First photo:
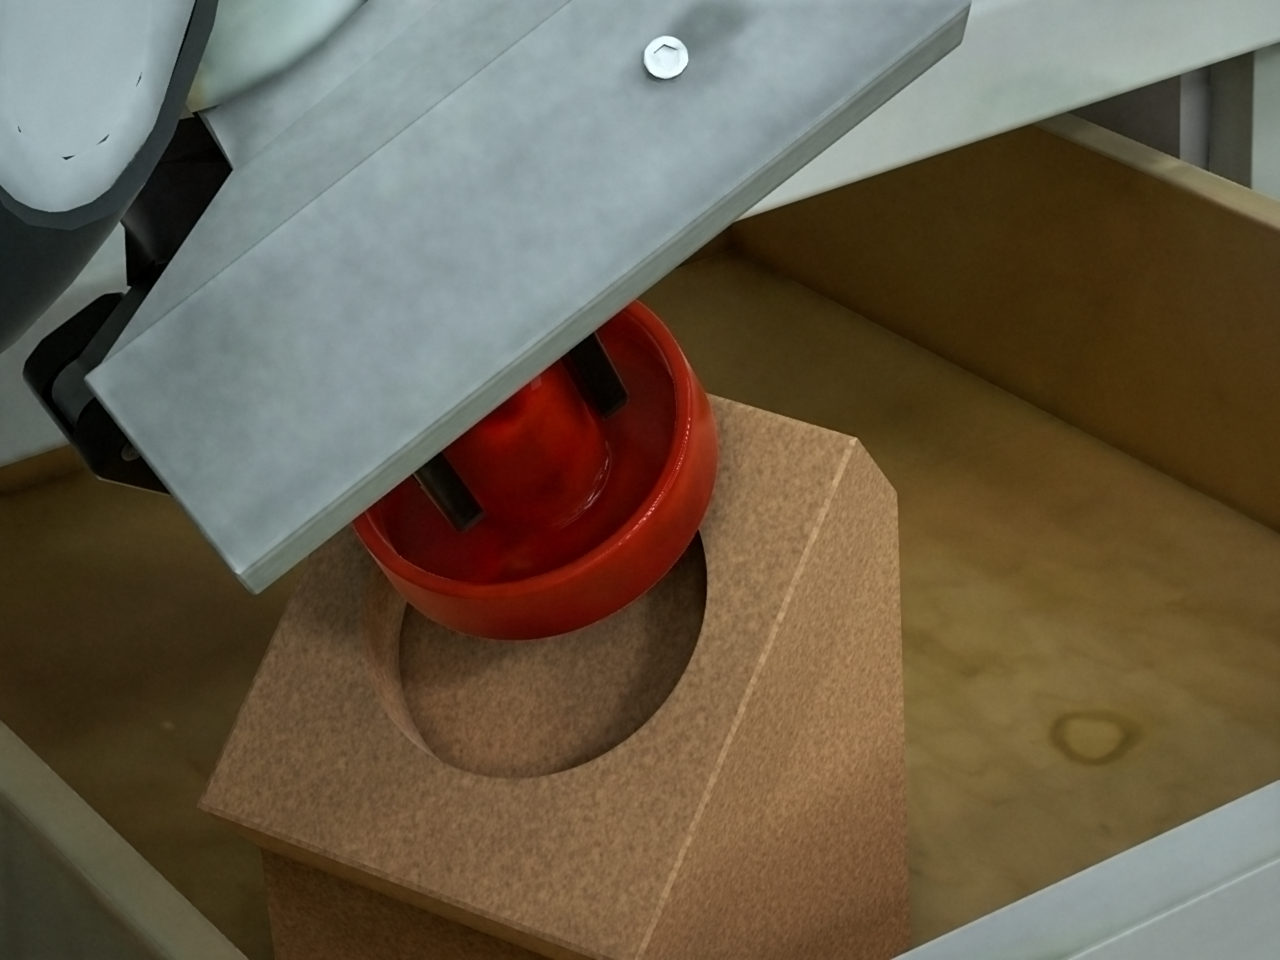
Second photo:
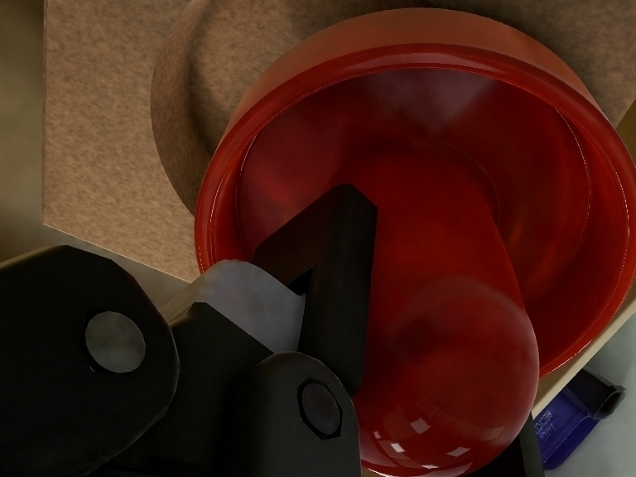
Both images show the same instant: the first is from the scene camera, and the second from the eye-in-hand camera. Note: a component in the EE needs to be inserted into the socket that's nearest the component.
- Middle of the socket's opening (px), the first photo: (531, 600)
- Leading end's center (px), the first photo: (543, 479)
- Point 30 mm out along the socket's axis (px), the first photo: (480, 553)
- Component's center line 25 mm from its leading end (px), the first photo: (504, 418)
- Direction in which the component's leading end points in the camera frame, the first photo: [0.28, 0.48, 0.83]
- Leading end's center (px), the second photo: (406, 204)
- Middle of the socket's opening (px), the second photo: (312, 146)
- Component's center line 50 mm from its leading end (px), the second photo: (417, 407)
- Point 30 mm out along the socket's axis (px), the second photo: (271, 217)
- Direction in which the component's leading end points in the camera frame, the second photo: [0.09, -0.57, 0.82]
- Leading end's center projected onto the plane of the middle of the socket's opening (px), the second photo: (413, 175)
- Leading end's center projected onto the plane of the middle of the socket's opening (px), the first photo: (564, 500)
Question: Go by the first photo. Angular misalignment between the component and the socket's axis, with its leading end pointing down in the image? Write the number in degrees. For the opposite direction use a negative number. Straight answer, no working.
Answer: 8
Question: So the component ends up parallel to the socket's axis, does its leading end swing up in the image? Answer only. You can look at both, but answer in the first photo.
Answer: Yes
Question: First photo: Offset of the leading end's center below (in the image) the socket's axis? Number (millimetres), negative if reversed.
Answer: -21
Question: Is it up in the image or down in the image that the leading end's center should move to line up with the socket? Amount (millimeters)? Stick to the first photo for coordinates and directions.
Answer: Down, 21 mm
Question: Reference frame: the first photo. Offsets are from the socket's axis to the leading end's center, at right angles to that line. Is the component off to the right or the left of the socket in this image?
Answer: The right
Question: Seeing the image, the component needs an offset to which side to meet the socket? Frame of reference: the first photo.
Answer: The left
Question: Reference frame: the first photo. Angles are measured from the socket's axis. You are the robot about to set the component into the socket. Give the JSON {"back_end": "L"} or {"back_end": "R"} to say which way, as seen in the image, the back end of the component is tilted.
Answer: {"back_end": "R"}
